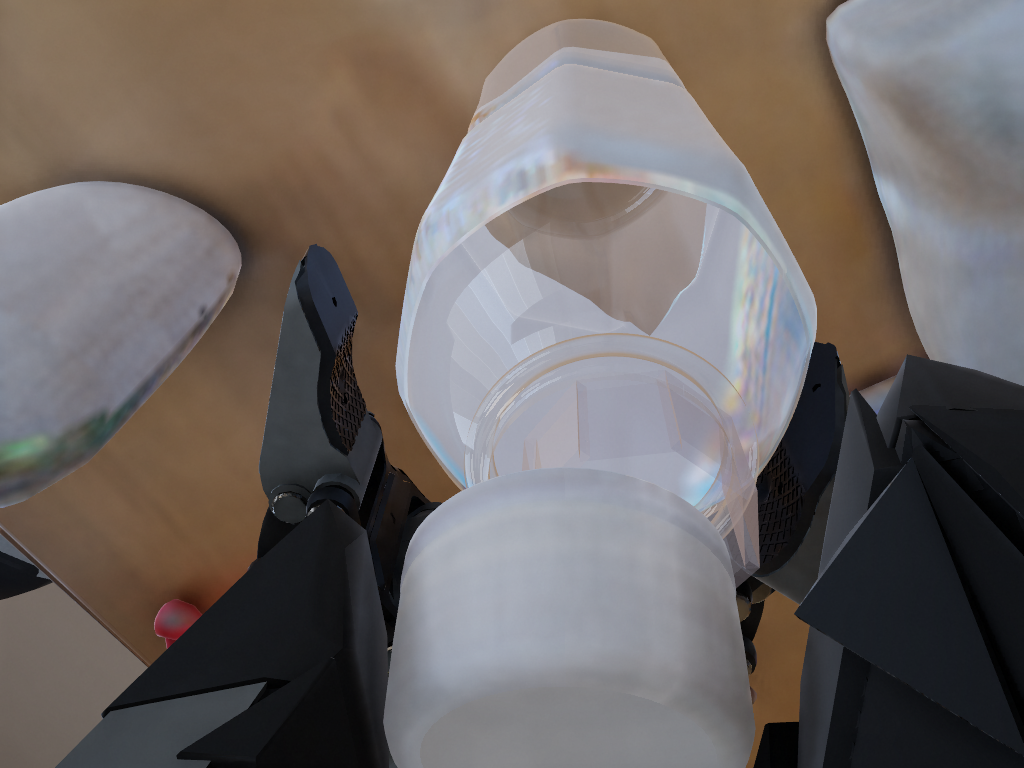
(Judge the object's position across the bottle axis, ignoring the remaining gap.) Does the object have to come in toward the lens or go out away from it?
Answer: out
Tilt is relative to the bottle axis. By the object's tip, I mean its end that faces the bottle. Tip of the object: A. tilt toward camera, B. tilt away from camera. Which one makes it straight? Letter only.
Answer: B
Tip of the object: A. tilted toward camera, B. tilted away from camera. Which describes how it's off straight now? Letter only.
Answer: A
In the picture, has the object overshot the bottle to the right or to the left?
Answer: It has overshot to the left.
